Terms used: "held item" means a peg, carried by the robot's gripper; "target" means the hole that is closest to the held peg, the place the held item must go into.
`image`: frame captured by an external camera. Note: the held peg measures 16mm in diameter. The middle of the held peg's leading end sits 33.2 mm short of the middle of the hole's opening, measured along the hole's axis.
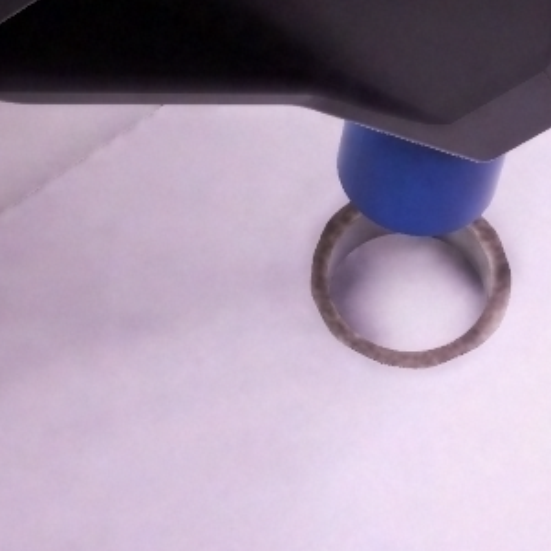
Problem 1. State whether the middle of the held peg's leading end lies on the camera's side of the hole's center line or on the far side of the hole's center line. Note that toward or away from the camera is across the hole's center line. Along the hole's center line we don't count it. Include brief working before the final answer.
Lower end at [417, 170], hole at [409, 276]
Gap along the axis ≈ 33.2 mm
Pushed straight in, it lands at [404, 308]
Its miss has a component of 33.1 px towards the camera
Scale that way ≈ 8.45 px/mm
Offset = 33.1 / 8.45 = 3.9 mm
So: Camera's side

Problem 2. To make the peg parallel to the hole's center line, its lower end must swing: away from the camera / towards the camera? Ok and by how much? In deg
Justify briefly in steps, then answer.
Lower end at [417, 170]
10 mm back along its center line: [431, 113]
If it were straight, that would be at [421, 123]
The difference has a component of 11.3 px away from the camera
At about 9.23 px/mm, that's 11.3 / 9.23 = 1.2 mm
Its back end leans asin(1.2 / 10) = 7° that way, so its lower end points towards the camera
So: 7° away

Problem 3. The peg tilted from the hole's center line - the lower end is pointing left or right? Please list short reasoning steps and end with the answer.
Lower end at [417, 170]
10 mm back along its center line: [431, 113]
If it were straight, that would be at [421, 123]
The difference has a component of 8.5 px right
At about 10.44 px/mm, that's 8.5 / 10.44 = 0.8 mm
Its back end leans asin(0.8 / 10) = 5° that way, so its lower end points left
So: Left

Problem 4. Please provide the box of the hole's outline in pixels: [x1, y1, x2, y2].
[327, 202, 491, 351]

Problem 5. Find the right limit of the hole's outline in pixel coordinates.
[492, 283]

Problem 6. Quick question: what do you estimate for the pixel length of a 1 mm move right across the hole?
9.3

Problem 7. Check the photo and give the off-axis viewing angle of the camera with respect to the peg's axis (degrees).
34

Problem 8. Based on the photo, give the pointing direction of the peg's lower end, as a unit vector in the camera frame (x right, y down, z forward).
[-0.19, 0.52, 0.83]
